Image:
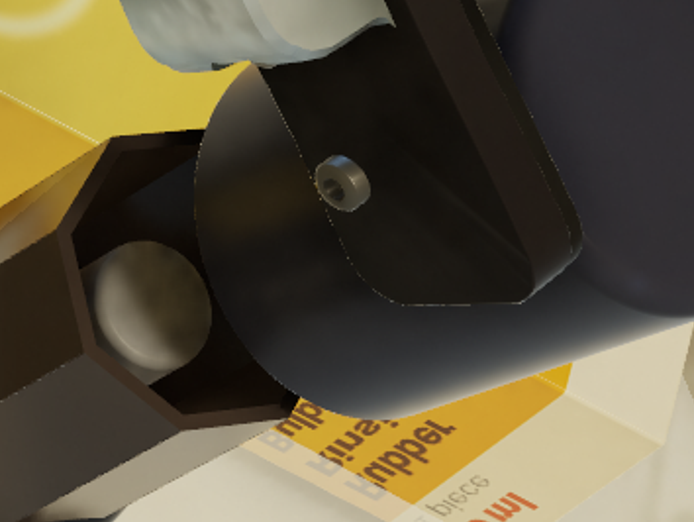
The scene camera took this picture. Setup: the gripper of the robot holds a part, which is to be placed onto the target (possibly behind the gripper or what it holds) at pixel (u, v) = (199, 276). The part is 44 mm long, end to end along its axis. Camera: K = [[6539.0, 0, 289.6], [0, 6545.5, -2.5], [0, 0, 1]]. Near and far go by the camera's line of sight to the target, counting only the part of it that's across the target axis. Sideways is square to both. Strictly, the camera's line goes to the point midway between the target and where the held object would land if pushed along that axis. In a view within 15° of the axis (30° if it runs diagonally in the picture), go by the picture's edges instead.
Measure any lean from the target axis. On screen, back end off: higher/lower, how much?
Lower, 6°
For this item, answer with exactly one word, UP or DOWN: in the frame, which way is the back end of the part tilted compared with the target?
DOWN
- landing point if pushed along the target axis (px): [322, 245]
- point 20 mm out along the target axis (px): [316, 208]
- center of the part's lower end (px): [352, 228]
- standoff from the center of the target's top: 5 mm
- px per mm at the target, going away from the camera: 9.4
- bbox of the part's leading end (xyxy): [193, 37, 505, 421]
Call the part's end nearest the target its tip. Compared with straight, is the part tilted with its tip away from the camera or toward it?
It's tilted with its tip toward the camera.
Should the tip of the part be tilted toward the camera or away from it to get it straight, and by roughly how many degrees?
Away from the camera, 3°
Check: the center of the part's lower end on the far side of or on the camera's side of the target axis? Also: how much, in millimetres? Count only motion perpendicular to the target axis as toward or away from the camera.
13 mm to the far side
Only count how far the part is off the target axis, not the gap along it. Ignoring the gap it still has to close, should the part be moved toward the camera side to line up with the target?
Yes
